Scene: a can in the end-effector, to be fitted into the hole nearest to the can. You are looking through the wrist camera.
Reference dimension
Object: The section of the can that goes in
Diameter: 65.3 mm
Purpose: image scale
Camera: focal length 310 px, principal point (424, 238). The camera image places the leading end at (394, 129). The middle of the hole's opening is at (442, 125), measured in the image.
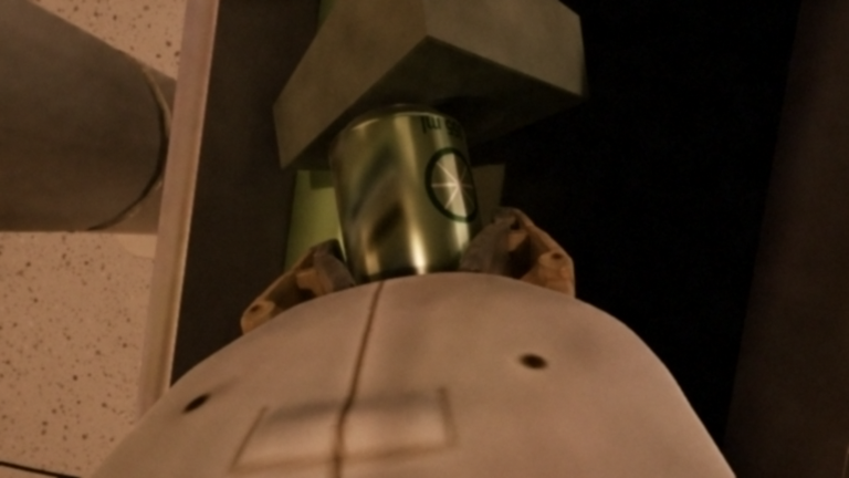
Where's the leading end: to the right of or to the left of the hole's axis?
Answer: left
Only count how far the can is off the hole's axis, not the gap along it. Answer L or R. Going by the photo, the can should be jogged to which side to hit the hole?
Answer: R
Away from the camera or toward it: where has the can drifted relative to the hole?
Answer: Toward it
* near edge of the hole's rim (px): (444, 97)
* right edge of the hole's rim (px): (505, 115)
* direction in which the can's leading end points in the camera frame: [-0.18, -0.98, 0.08]
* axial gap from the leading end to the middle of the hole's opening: 4.8 mm
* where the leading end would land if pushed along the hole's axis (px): (392, 119)
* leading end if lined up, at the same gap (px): (443, 134)
